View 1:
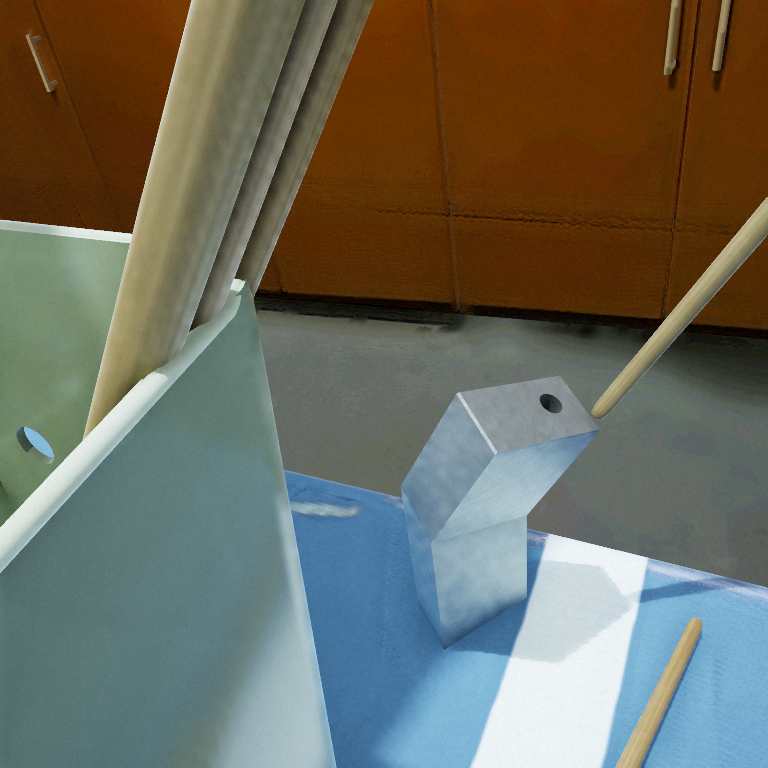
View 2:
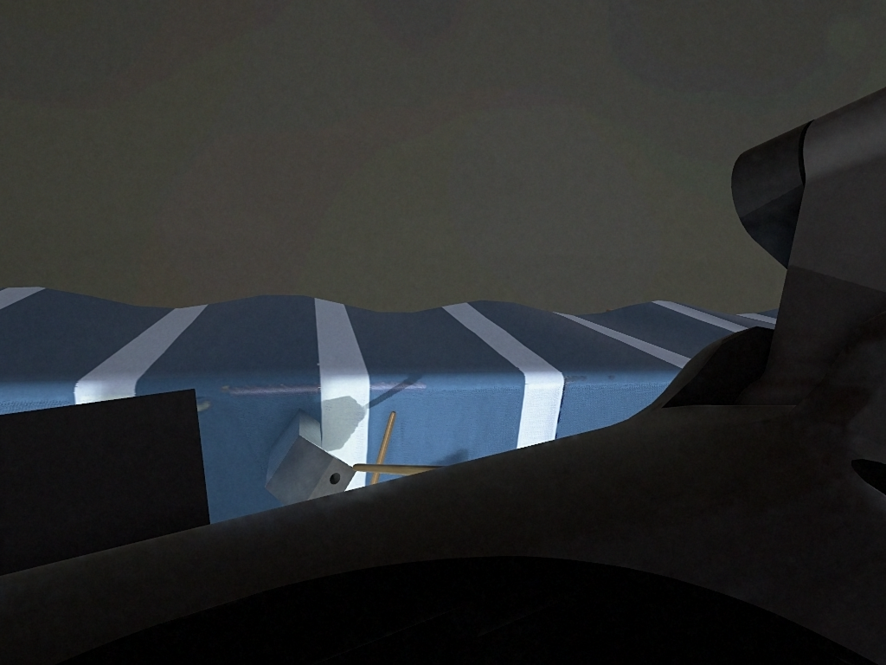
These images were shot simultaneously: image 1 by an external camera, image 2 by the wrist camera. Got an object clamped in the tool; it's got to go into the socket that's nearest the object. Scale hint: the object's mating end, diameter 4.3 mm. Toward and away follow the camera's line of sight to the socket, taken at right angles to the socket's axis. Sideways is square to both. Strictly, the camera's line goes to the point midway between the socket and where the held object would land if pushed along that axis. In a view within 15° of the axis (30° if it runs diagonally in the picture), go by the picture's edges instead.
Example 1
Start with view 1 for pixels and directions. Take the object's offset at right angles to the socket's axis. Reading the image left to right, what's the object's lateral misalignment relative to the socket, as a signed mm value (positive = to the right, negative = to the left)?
+10 mm
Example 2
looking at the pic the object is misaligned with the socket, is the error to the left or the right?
to the right
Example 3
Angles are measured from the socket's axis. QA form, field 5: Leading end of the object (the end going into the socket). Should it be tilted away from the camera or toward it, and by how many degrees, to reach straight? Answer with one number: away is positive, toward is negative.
17°
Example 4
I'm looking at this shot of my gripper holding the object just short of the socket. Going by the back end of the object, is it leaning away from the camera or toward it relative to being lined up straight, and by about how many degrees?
Away from the camera, 17°
